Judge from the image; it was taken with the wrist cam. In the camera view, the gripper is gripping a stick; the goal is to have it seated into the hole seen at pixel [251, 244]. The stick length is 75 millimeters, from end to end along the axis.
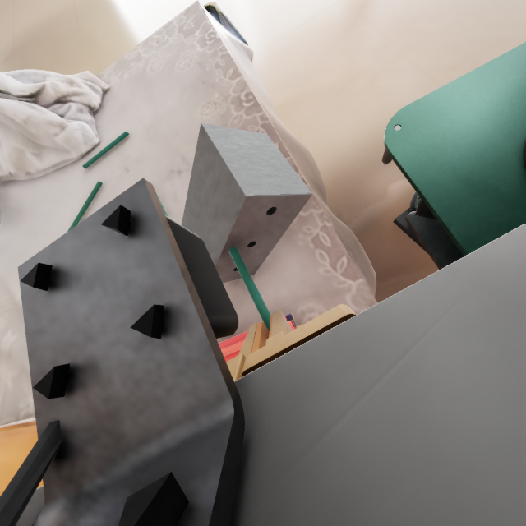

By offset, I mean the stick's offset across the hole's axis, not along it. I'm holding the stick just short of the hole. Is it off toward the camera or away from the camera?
It's off toward the camera.

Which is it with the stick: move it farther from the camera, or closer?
Move it farther from the camera, 11 mm.

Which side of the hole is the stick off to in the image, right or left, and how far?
Left, 12 mm
